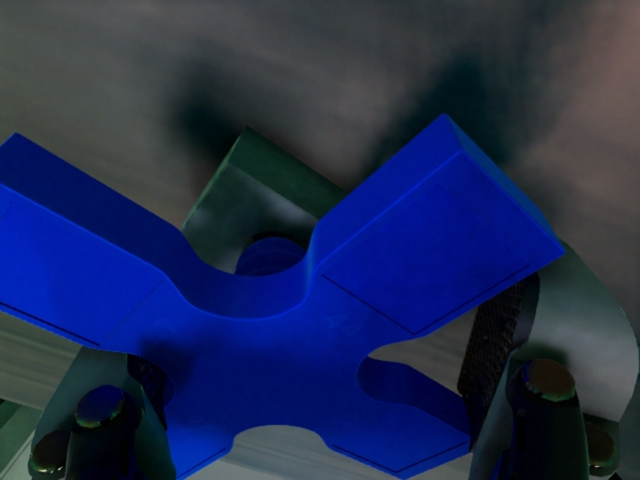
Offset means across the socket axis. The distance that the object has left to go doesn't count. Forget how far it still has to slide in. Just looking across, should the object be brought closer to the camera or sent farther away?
farther away
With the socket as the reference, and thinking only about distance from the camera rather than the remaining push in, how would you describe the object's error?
Closer to the camera than the target
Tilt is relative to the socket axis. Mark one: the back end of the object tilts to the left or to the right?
right
